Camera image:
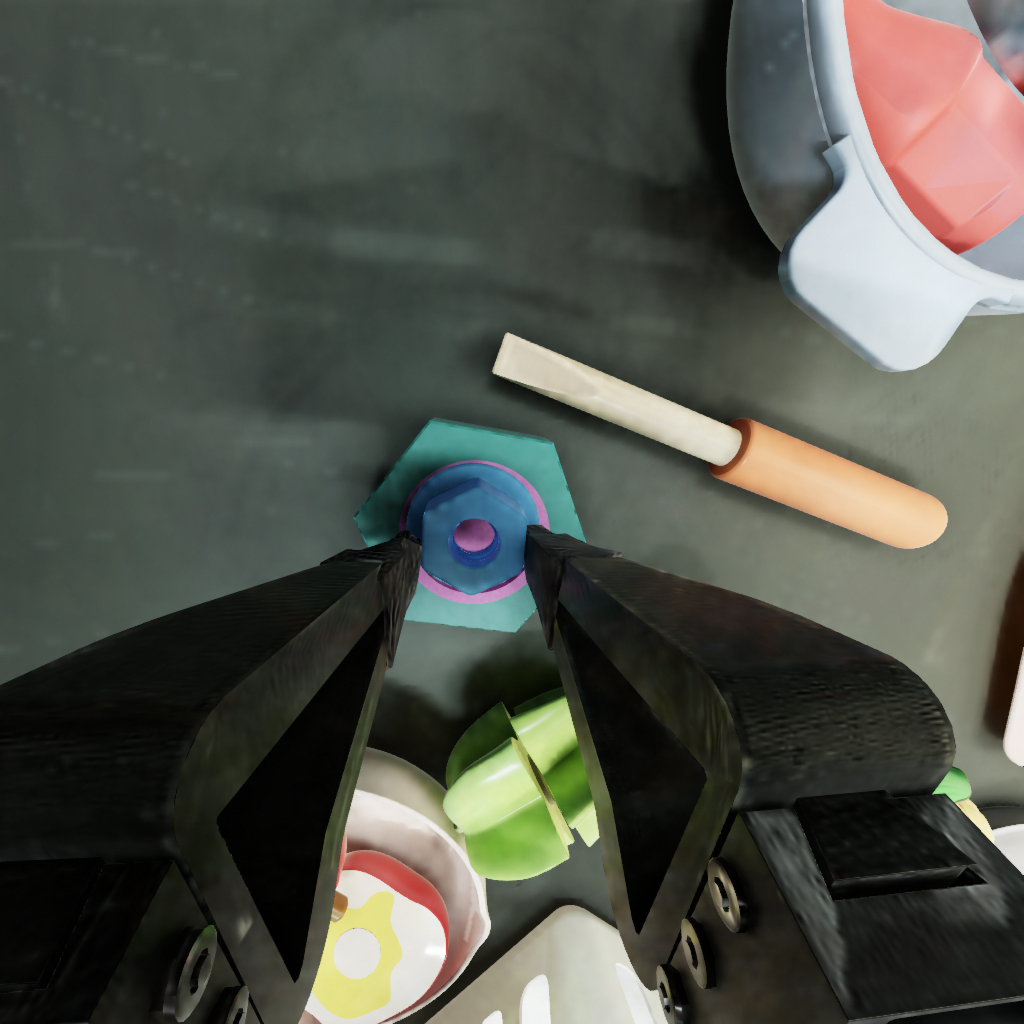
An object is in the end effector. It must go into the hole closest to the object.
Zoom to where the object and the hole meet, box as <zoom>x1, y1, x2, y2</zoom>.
<zoom>340, 320, 630, 610</zoom>
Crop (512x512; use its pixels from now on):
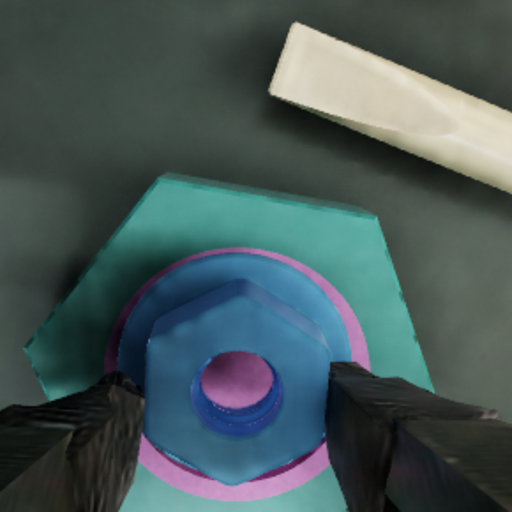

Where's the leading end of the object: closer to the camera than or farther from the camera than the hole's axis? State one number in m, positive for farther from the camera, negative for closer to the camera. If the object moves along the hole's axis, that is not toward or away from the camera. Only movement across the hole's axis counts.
-0.005

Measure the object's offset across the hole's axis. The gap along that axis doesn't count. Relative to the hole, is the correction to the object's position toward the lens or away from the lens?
Away from the lens
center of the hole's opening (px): (238, 380)
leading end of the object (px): (236, 365)
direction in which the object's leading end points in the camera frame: [-0.09, -0.27, 0.96]
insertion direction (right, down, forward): [-0.09, -0.25, 0.96]
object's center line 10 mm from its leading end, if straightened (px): (237, 386)
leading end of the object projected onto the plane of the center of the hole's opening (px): (236, 352)
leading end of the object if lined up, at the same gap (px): (239, 394)
